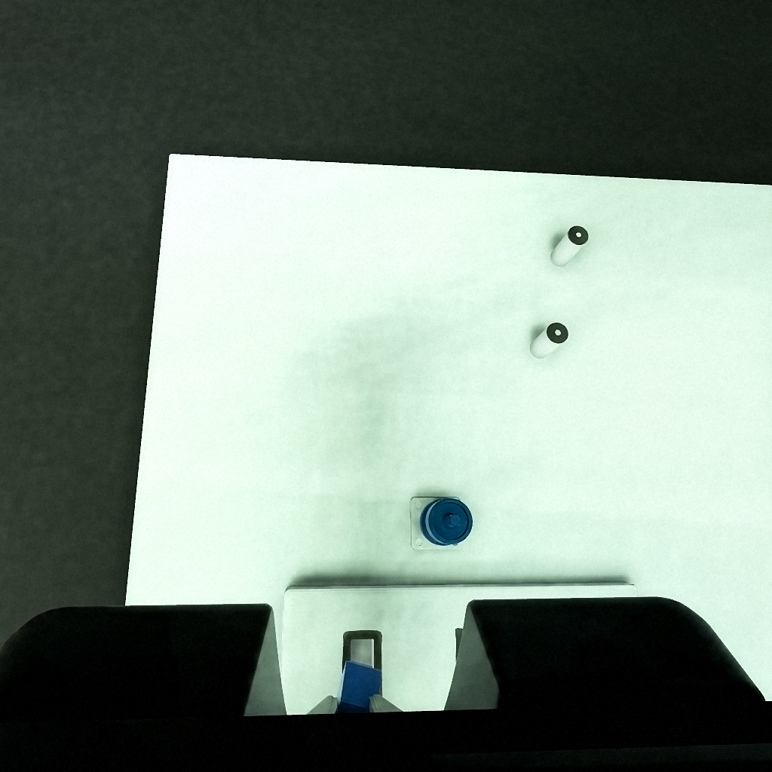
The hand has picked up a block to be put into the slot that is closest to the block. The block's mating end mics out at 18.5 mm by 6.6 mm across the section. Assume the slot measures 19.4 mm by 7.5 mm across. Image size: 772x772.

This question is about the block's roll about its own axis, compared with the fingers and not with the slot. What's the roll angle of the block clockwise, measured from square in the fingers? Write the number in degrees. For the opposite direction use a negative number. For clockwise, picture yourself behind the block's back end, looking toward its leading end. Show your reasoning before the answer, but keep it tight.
Across its leading end, its midline runs from (340, 695) to (363, 701)
Square in the fingers, that would run from (339, 698) to (363, 698)
So it's rolled about 16° clockwise
Answer: 16
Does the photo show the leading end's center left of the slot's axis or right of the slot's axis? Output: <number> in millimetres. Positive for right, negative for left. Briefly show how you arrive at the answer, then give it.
Leading end at (351, 698), slot at (362, 672)
Gap along the axis ≈ 20.1 mm
Pushed straight in, it lands at (349, 681)
Its miss has a component of 12.7 px left
Scale that way ≈ 3.25 px/mm
Offset = 12.7 / 3.25 = 3.9 mm
Answer: -3.9
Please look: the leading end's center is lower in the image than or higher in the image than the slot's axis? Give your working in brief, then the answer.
Leading end at (351, 698), slot at (362, 672)
Gap along the axis ≈ 20.1 mm
Pushed straight in, it lands at (349, 681)
Its miss has a component of 8.2 px down in the image
Scale that way ≈ 3.54 px/mm
Offset = 8.2 / 3.54 = 2.3 mm
Answer: Lower
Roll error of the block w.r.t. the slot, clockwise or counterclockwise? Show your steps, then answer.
Across its leading end, its midline runs from (340, 695) to (363, 701)
Matched to the slot, that would run from (339, 698) to (363, 698)
So it's rolled about 15° clockwise
Answer: Clockwise
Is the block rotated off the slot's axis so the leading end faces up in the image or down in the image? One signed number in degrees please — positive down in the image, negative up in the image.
0
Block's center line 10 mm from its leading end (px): (352, 709)
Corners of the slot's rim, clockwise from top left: (350, 639), (374, 638), (374, 707), (349, 708)
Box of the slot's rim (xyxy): [349, 638, 374, 708]
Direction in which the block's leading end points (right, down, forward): [-0.07, 0.24, 0.97]
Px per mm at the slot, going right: 3.2
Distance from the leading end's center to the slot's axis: 4.5 mm
